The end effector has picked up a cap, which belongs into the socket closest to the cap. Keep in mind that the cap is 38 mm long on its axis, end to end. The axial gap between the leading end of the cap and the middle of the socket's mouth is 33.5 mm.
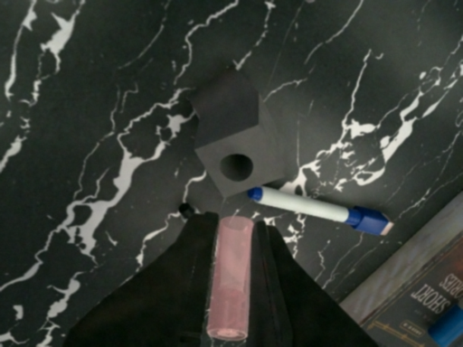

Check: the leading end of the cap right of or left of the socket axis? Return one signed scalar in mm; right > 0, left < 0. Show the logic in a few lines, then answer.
Leading end at (237, 223), socket at (236, 167)
Gap along the axis ≈ 33.5 mm
Pushed straight in, it lands at (240, 168)
Its miss has a component of 4.1 px right
Scale that way ≈ 2.49 px/mm
Offset = 4.1 / 2.49 = 1.6 mm
Answer: 1.6
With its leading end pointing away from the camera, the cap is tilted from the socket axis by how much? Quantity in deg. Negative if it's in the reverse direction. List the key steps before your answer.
Leading end at (237, 223)
30 mm back along its center line: (229, 308)
If it were straight, that would be at (233, 289)
The difference has a component of 23.9 px away from the camera
At about 2.16 px/mm, that's 23.9 / 2.16 = 11.1 mm
Its rear end leans asin(11.1 / 30) = 22° that way, so its leading end points towards the camera
Answer: -22
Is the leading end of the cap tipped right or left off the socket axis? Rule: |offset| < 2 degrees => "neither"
neither
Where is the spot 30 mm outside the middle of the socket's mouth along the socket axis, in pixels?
(233, 216)
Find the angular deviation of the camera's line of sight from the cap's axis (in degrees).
63 degrees
